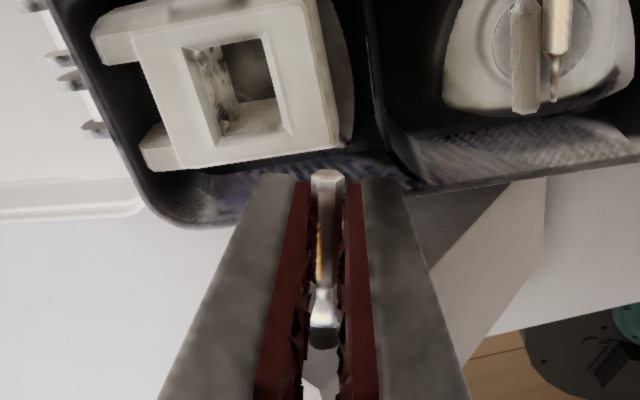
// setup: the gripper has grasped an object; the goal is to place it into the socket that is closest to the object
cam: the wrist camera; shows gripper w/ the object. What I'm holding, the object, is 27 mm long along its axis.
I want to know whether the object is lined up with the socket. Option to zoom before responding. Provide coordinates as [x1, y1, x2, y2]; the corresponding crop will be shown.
[200, 140, 460, 400]
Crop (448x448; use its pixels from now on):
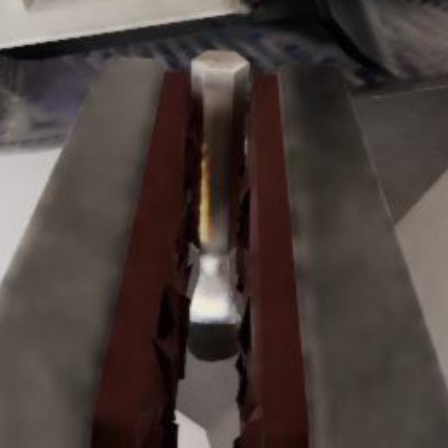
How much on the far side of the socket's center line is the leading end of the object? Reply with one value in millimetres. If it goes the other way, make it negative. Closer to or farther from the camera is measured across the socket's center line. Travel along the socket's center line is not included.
0.1
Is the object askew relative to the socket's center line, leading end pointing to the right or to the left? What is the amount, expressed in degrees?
Left, 13°
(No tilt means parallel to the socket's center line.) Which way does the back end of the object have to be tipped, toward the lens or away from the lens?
Toward the lens
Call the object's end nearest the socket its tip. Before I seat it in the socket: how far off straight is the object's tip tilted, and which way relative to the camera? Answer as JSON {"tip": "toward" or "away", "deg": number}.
{"tip": "toward", "deg": 3}
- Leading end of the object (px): [212, 321]
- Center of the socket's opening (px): [217, 335]
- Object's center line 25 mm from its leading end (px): [220, 86]
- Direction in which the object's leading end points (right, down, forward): [-0.02, 0.88, 0.47]
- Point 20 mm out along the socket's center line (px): [171, 173]
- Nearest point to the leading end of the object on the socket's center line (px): [213, 322]
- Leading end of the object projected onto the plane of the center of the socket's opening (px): [216, 334]
